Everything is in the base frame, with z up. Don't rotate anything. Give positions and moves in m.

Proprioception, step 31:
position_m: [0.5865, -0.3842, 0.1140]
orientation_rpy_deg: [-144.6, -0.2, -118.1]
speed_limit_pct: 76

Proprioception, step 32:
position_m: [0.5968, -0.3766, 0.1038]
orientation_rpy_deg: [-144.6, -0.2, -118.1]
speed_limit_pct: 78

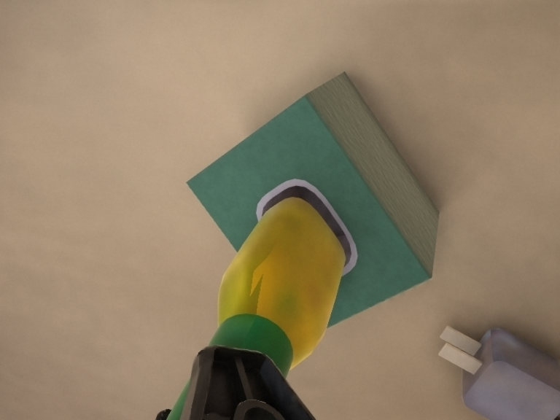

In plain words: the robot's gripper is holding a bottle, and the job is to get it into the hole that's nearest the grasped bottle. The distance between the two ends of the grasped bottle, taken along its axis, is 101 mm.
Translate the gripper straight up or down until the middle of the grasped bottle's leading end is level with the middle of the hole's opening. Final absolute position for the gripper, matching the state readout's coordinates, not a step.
[0.5968, -0.3766, 0.0995]
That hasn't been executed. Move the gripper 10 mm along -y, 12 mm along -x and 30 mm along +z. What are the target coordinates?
[0.5848, -0.3866, 0.1338]
